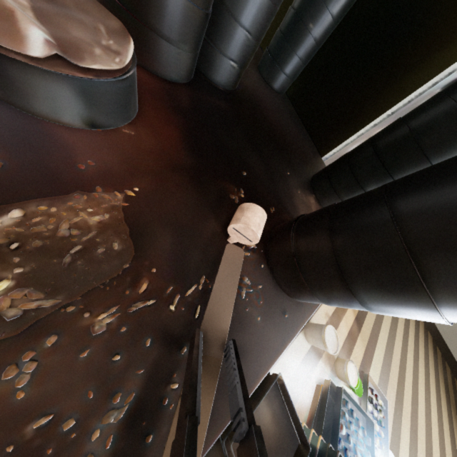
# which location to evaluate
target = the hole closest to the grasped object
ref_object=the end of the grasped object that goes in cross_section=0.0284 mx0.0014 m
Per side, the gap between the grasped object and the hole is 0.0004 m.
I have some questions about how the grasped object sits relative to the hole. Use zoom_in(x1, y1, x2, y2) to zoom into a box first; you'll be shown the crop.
zoom_in(150, 210, 270, 330)
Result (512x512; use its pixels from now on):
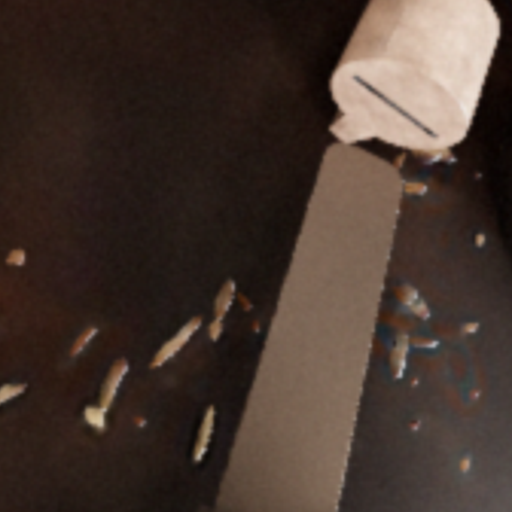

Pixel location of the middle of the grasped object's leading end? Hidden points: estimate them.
(368, 153)

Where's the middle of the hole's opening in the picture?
(396, 107)

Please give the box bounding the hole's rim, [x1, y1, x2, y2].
[359, 80, 432, 134]

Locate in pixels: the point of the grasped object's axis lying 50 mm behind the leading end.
(327, 313)

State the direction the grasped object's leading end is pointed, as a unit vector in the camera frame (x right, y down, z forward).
[0.25, -0.80, 0.54]

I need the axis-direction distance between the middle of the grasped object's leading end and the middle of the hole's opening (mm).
14.7 mm

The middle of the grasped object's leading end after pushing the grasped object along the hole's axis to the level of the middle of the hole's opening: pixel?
(384, 116)

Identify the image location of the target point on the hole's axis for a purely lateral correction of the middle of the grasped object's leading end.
(380, 145)

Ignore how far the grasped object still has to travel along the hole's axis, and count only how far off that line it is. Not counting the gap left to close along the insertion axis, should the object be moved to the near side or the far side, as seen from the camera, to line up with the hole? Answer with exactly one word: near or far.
near

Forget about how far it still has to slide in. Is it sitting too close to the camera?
No

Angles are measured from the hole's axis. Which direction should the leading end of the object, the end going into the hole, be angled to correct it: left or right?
right
